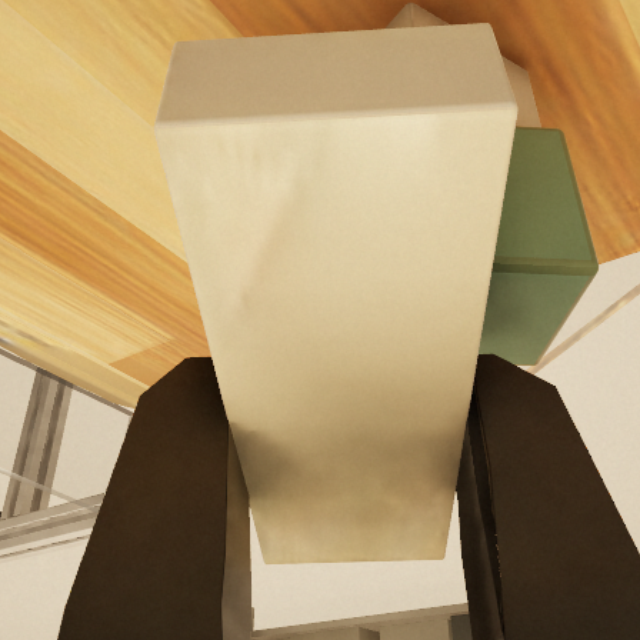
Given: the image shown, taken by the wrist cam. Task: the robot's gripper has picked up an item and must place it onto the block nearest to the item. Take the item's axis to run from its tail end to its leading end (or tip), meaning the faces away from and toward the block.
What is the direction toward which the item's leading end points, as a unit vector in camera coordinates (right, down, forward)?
[0.00, -0.72, 0.70]
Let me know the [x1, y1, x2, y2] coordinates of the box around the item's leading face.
[172, 19, 491, 488]
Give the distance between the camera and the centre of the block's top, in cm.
12.2 cm
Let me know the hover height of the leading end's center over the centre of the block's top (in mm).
9 mm
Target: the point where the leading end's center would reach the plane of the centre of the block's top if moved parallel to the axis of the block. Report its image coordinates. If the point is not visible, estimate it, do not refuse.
(342, 273)
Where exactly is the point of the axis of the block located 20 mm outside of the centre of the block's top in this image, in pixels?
(495, 444)
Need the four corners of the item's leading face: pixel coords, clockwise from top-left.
(172, 37), (491, 19), (434, 483), (267, 488)
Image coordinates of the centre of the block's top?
(477, 321)
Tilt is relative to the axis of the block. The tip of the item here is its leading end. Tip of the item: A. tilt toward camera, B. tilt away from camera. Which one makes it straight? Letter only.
A
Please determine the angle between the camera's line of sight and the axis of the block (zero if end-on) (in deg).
60°
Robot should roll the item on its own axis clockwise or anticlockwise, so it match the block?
clockwise
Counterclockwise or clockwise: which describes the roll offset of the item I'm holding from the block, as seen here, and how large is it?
Counterclockwise, 7°.
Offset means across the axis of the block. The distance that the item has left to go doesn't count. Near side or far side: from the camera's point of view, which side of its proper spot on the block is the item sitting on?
Near side
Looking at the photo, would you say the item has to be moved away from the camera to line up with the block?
Yes
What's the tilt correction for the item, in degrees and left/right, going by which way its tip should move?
2° right
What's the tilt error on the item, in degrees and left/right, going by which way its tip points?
2° left
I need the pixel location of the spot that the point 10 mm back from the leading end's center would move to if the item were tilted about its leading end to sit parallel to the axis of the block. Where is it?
(345, 396)
